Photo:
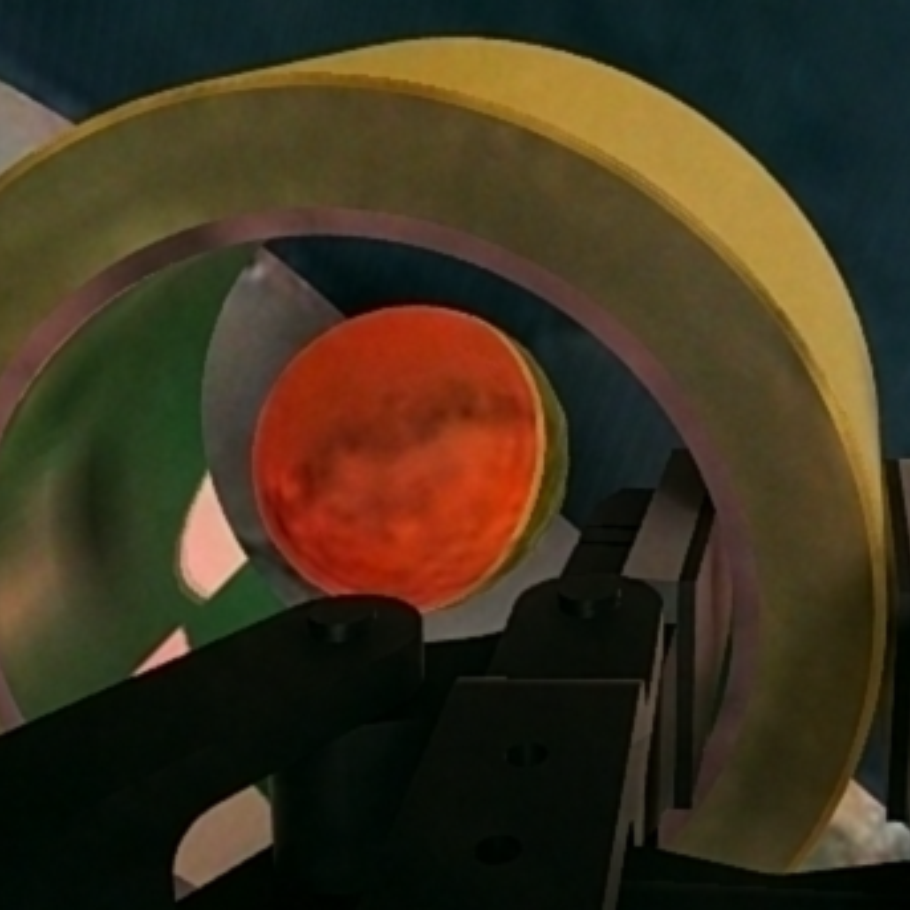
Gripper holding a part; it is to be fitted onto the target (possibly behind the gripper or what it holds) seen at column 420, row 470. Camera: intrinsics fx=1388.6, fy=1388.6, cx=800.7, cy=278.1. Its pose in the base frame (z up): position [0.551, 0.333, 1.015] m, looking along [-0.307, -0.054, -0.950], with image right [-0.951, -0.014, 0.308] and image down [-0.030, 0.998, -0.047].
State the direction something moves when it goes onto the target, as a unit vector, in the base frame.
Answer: [0.00, 0.00, -1.00]

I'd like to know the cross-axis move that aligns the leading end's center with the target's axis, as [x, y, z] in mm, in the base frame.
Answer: [6.5, 6.0, 0.0]

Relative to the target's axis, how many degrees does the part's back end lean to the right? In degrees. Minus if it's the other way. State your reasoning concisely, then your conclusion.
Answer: Leading end at (481, 439)
30 mm back along its center line: (409, 533)
If it were straight, that would be at (506, 456)
The difference has a component of 93.3 px to the left
At about 9.35 px/mm, that's 93.3 / 9.35 = 10.0 mm
Its back end leans asin(10.0 / 30) = 19° that way, so its leading end points to the right
Answer: -19

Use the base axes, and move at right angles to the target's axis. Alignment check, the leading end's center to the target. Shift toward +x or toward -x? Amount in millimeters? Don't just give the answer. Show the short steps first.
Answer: Move to the right ≈ -6.5 mm, along [-1.00, -0.01, 0.00]
Move toward the bottom of the picture ≈ 5.9 mm, along [-0.01, 1.00, 0.00]
x: -6.5 × -1.0 + 5.9 × -0.01 = 6.4 mm
Answer: +x, 6.4 mm

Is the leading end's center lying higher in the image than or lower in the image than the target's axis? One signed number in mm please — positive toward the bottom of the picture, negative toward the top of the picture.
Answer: -5.9

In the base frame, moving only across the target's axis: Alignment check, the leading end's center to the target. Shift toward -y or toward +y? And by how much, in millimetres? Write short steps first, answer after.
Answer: Move to the right ≈ -6.5 mm, along [-1.00, -0.01, 0.00]
Move toward the bottom of the picture ≈ 5.9 mm, along [-0.01, 1.00, 0.00]
y: -6.5 × -0.01 + 5.9 × 1.0 = 6.0 mm
Answer: +y, 6.0 mm

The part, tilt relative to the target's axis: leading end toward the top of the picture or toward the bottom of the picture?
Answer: up

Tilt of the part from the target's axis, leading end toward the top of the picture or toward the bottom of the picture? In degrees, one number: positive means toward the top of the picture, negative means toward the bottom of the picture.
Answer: 16

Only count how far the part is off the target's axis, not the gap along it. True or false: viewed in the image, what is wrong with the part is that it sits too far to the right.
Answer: True
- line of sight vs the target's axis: 6°
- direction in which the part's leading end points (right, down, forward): [0.04, -0.23, 0.97]

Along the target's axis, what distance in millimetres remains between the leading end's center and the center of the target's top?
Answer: Hard to tell from nearly end-on: about 5 to 27 mm. A look from the side would help.
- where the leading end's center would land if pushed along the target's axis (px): (466, 428)
